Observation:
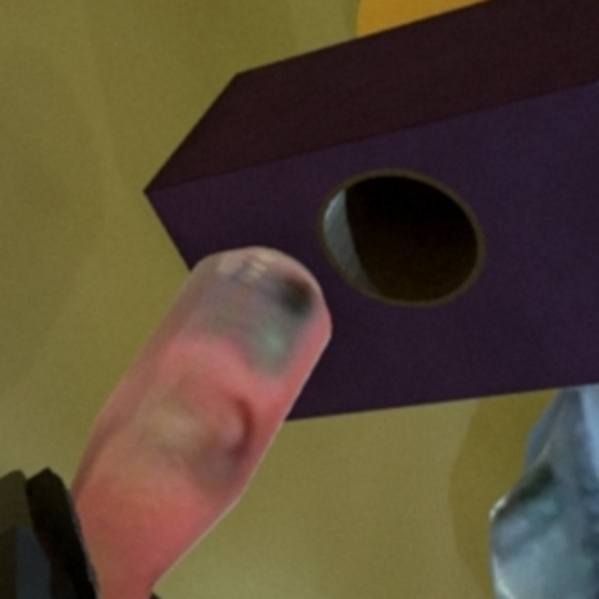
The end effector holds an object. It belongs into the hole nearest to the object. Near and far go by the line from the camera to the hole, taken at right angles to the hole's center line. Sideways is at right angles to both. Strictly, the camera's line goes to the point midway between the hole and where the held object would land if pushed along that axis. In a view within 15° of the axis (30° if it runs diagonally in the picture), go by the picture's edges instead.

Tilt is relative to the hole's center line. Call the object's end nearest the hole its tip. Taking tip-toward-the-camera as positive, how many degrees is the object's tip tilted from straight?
9.0 degrees
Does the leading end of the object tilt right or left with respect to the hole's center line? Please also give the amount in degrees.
right, 1.3 degrees
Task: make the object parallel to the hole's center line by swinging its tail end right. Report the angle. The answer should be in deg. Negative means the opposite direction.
1.3
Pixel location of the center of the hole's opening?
x=400, y=240
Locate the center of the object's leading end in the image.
x=274, y=282
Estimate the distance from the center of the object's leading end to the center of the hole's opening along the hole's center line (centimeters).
1.71 cm
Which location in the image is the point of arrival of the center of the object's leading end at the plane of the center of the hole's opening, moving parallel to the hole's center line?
x=314, y=216
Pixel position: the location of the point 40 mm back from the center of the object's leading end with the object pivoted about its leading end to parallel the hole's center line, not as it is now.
x=155, y=483
